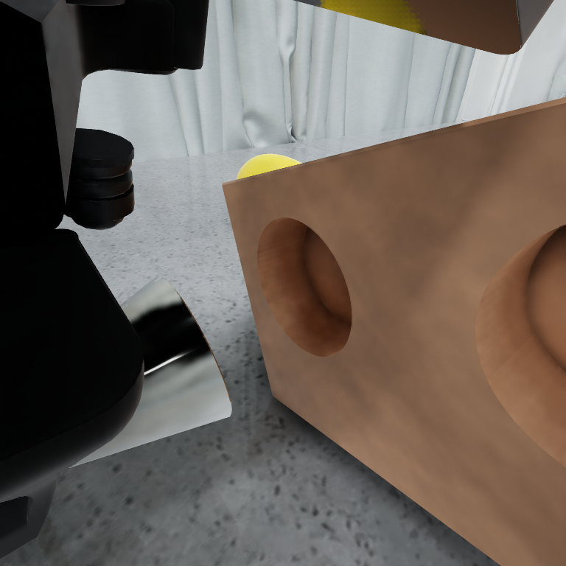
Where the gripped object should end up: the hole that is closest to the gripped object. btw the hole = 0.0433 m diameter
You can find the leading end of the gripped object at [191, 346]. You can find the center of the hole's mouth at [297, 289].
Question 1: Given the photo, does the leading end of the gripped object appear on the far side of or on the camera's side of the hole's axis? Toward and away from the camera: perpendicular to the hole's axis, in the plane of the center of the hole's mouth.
Far side
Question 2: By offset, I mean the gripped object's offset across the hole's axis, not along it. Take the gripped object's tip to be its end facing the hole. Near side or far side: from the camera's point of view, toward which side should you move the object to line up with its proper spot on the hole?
Near side
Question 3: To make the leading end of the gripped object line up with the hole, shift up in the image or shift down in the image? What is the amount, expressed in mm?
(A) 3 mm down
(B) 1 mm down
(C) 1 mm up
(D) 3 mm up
D
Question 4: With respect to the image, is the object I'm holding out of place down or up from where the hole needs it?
down
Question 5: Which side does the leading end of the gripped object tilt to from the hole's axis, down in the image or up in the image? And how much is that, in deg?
Up, 3.9°
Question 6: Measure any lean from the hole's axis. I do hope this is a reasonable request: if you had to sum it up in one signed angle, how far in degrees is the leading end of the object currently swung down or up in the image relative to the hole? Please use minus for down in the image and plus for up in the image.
+3.9°
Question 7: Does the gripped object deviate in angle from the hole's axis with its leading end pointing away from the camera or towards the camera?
Towards
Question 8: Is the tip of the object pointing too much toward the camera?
Yes
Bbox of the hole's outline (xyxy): [257, 217, 351, 356]
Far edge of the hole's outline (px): [267, 303]
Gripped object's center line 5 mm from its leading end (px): [173, 355]
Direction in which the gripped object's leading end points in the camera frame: [0.79, -0.40, 0.47]
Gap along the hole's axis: 33 mm
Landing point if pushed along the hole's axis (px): [287, 303]
